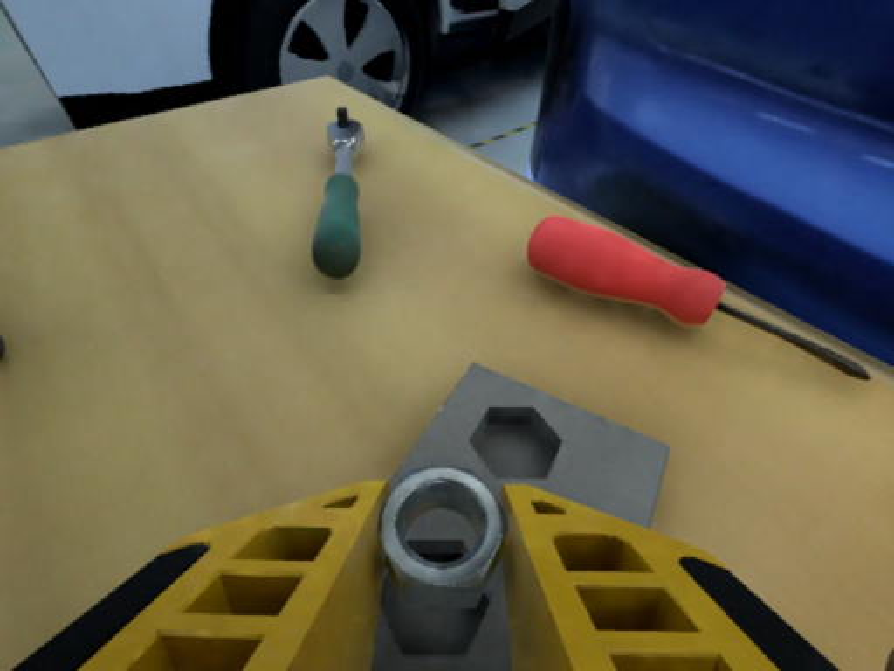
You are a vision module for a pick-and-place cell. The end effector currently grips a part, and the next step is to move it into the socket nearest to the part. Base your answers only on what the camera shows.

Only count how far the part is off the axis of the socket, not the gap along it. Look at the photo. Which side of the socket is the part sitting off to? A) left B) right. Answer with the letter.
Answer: B

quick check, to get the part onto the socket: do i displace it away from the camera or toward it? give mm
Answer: toward the camera, 2.0 mm

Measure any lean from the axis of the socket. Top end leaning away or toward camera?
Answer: away

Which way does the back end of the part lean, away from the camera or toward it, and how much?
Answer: Away from the camera, 4 degrees.
